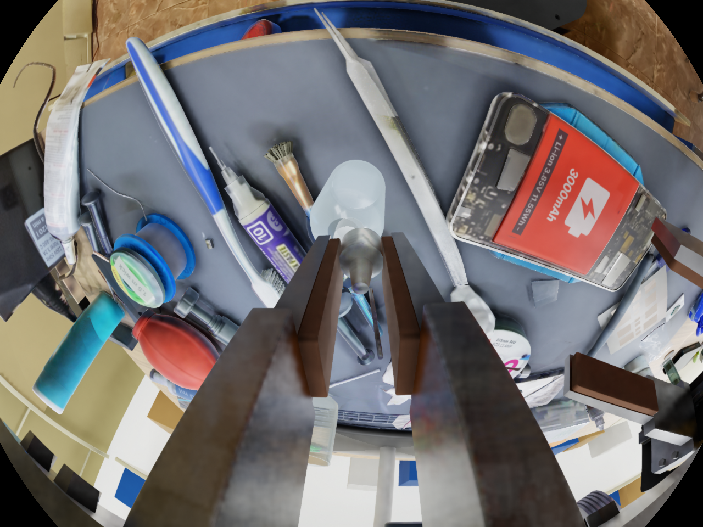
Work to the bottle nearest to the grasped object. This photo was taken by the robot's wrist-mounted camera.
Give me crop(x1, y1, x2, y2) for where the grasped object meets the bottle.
crop(270, 190, 420, 340)
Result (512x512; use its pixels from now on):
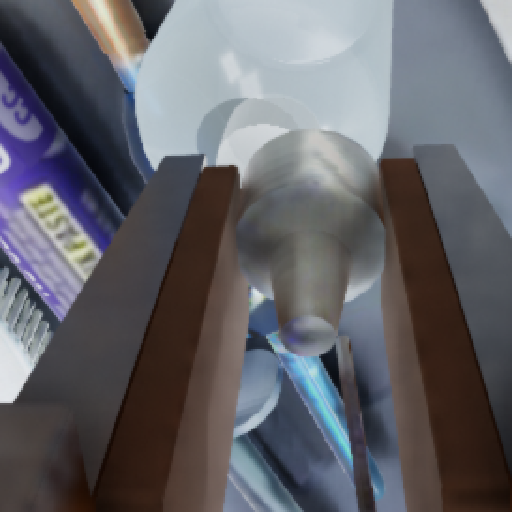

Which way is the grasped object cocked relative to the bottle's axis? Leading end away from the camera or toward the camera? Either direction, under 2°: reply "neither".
neither

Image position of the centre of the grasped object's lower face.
(312, 190)

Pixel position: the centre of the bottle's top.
(266, 168)

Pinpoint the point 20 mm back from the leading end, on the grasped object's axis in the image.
(307, 338)

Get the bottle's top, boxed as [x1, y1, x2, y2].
[215, 124, 317, 211]

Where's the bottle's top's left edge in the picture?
(215, 159)

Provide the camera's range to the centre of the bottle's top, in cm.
8.7 cm

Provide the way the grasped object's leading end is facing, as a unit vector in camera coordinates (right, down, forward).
[0.05, -0.59, 0.80]

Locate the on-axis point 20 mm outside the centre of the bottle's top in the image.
(236, 306)

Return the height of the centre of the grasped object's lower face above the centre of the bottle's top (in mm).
3.3

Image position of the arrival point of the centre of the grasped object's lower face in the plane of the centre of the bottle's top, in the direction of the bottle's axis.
(315, 171)
